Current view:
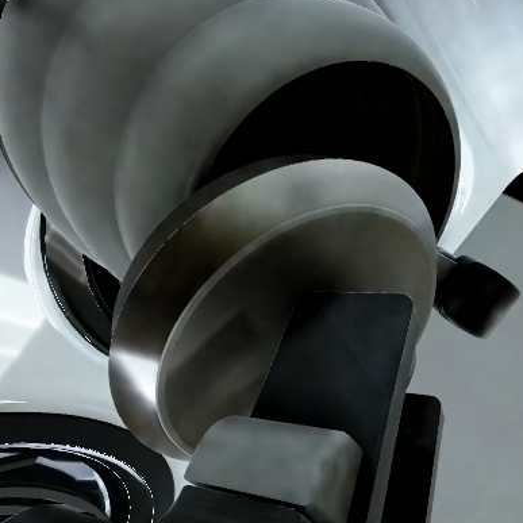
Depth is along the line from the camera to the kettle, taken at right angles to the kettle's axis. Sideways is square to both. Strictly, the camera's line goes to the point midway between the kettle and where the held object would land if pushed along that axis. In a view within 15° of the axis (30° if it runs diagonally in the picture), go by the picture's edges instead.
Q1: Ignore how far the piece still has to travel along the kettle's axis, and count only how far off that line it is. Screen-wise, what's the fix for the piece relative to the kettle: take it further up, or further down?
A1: Take it further up on the screen.

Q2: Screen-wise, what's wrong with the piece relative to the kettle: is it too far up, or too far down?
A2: It's too far down on the screen.

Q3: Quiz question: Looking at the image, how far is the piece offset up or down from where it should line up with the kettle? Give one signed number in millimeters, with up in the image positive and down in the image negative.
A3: -25.7 mm
